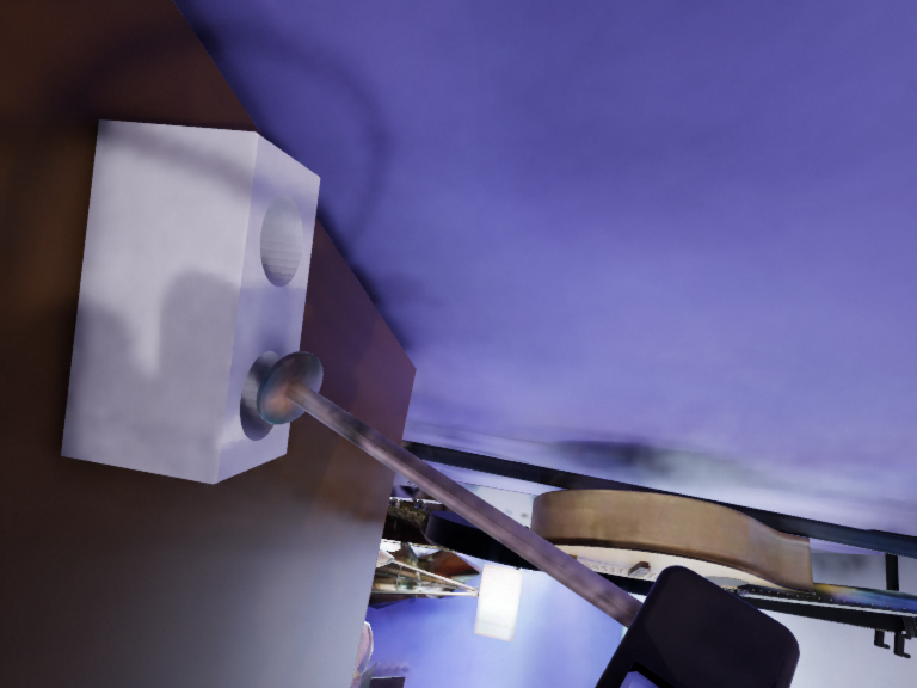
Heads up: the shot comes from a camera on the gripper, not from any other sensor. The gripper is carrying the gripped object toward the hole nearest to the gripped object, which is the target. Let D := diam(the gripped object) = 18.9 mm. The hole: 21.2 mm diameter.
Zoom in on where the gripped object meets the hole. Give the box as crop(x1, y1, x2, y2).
crop(70, 250, 460, 640)
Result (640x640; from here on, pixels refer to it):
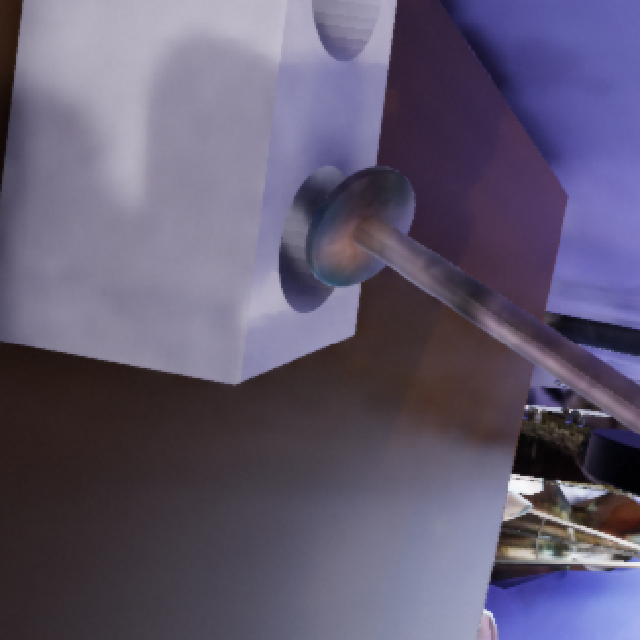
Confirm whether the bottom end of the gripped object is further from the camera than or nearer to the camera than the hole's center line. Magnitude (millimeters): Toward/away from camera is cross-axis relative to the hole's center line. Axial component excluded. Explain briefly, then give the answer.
Leading end at [358, 224], hole at [318, 239]
Gap along the axis ≈ 4.4 mm
Pushed straight in, it lands at [330, 219]
Its miss has a component of 7.6 px further from the camera
Scale that way ≈ 3.21 px/mm
Offset = 7.6 / 3.21 = 2.4 mm
Answer: 2.4 mm further
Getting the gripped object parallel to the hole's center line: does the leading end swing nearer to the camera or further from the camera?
nearer
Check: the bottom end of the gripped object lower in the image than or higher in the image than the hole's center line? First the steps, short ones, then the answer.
Leading end at [358, 224], hole at [318, 239]
Gap along the axis ≈ 4.4 mm
Pushed straight in, it lands at [330, 219]
Its miss has a component of 21.2 px toward the top of the picture
Scale that way ≈ 6.93 px/mm
Offset = 21.2 / 6.93 = 3.1 mm
Answer: higher
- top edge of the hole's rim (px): [333, 167]
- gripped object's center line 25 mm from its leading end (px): [482, 305]
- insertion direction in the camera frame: [-0.98, -0.13, 0.16]
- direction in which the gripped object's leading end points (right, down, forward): [-0.80, -0.41, 0.45]
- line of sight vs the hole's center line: 63°
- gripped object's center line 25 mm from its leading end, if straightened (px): [522, 249]
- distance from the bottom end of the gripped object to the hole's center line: 3.9 mm
